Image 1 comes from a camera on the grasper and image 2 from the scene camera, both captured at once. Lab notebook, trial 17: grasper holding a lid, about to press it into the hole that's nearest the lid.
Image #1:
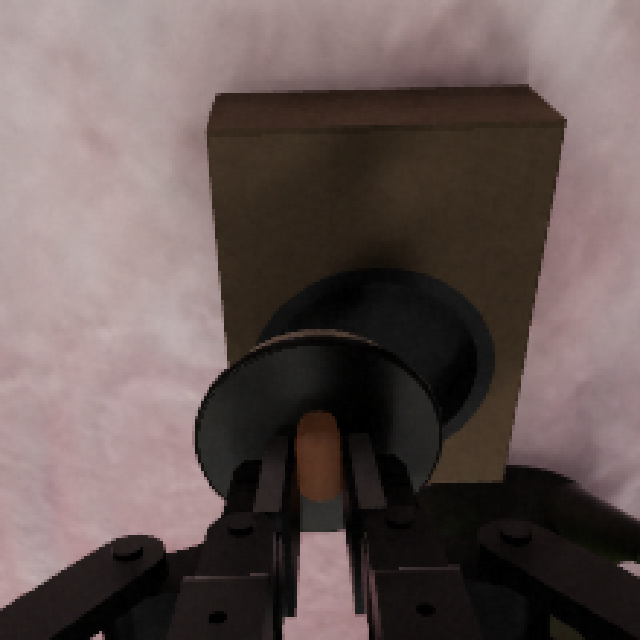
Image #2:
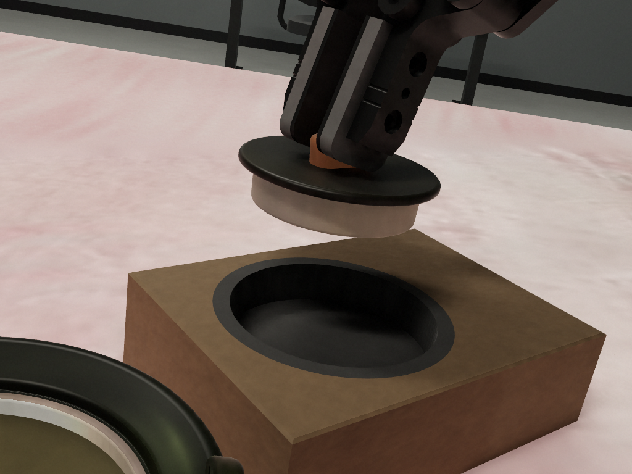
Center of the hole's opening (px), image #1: (372, 374)
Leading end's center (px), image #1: (317, 410)
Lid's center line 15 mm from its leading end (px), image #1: (319, 450)
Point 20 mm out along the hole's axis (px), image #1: (380, 420)
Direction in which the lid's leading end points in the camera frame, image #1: [-0.01, -0.50, 0.86]
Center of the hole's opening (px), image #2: (334, 309)
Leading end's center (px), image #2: (332, 207)
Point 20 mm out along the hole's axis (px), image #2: (345, 245)
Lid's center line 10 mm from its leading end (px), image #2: (338, 174)
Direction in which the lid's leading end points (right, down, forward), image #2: [-0.16, 0.92, 0.35]
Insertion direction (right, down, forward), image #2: [-0.15, 0.91, 0.38]
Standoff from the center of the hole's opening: 24.3 mm
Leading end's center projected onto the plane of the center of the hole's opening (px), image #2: (320, 280)
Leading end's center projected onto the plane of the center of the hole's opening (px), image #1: (314, 354)

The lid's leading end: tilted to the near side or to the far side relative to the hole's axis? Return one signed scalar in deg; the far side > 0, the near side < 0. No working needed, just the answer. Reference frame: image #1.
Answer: 1.8

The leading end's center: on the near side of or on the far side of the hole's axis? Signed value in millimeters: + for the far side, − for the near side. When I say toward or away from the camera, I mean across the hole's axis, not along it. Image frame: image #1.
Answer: -9.2

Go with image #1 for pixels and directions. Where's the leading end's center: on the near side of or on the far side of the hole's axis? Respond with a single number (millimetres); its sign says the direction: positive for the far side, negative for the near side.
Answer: -9.2

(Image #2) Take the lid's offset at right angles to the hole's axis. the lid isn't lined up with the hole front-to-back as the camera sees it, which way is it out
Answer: back, away from the camera

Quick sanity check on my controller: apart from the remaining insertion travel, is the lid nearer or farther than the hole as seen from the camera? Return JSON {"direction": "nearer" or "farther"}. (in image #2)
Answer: {"direction": "farther"}

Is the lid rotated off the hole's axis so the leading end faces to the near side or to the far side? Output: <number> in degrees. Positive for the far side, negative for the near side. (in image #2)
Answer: -1.7

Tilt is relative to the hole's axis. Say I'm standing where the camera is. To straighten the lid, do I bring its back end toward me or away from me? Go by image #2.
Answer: Toward
